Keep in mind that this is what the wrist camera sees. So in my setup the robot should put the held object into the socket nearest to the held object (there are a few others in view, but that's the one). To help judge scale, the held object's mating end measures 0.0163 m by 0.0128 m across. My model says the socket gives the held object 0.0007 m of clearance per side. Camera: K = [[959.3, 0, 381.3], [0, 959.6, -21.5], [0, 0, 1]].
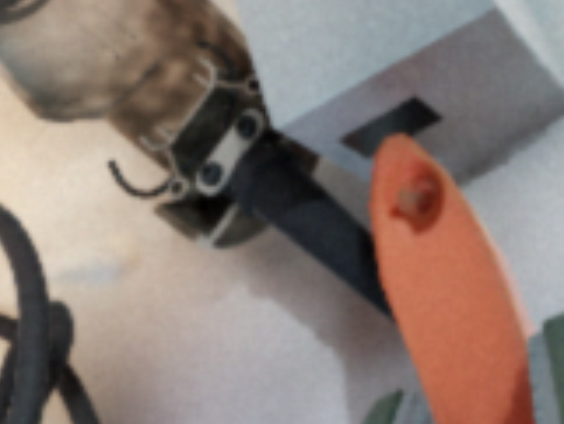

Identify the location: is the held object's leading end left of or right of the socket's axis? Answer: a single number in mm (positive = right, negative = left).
0.4
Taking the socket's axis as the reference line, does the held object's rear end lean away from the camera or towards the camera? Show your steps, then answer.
If it were straight, the held object would be seen about 66° from end-on
It's seen about 53° from end-on
Its rear end leans 66 - 53 = 13° towards the camera, so its leading end points away from the camera
Answer: towards
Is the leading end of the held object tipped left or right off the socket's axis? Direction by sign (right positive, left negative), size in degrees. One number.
2
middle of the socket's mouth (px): [391, 129]
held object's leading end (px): [402, 151]
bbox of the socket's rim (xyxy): [335, 95, 444, 159]
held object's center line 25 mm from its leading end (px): [437, 262]
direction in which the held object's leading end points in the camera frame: [-0.23, -0.64, 0.73]
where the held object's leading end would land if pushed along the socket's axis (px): [396, 136]
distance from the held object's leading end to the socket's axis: 4.0 mm
